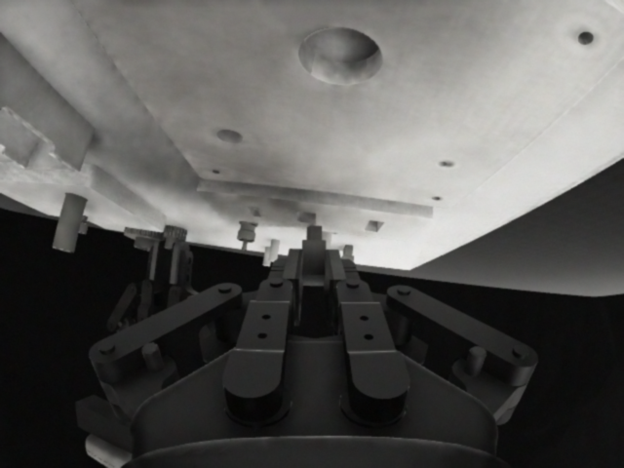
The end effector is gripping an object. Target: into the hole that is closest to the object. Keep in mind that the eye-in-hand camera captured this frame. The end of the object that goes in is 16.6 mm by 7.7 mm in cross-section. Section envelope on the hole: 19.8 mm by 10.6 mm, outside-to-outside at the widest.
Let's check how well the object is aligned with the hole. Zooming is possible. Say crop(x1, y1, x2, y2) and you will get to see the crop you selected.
crop(260, 190, 380, 310)
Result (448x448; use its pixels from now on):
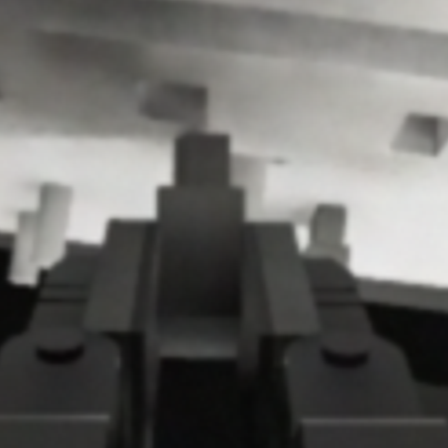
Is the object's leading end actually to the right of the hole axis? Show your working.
Leading end at (201, 157), hole at (170, 104)
Gap along the axis ≈ 7.3 mm
Pushed straight in, it lands at (207, 109)
Its miss has a component of 37.4 px to the right
Scale that way ≈ 6.92 px/mm
Offset = 37.4 / 6.92 = 5.4 mm
Answer: yes
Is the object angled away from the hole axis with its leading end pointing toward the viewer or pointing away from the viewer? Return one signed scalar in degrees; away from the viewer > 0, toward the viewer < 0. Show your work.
If it were straight, the object would be seen about 76° from end-on
It's seen about 66° from end-on
Its rear end leans 76 - 66 = 10° toward the viewer, so its leading end points away from the viewer
Answer: +10
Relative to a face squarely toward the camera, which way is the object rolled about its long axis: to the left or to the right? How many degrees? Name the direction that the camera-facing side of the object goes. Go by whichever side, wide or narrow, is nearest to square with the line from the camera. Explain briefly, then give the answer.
Across its leading end, its midline runs from (174, 157) to (228, 158)
Square to the camera, that would run from (174, 157) to (228, 157)
So it's rolled about 0°
Answer: 0°
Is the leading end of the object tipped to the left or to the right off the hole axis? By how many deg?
left, 6°
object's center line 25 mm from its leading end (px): (198, 326)
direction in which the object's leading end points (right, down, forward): [0.02, -0.92, 0.40]
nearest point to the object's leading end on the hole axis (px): (163, 152)
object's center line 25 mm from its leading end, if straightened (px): (178, 330)
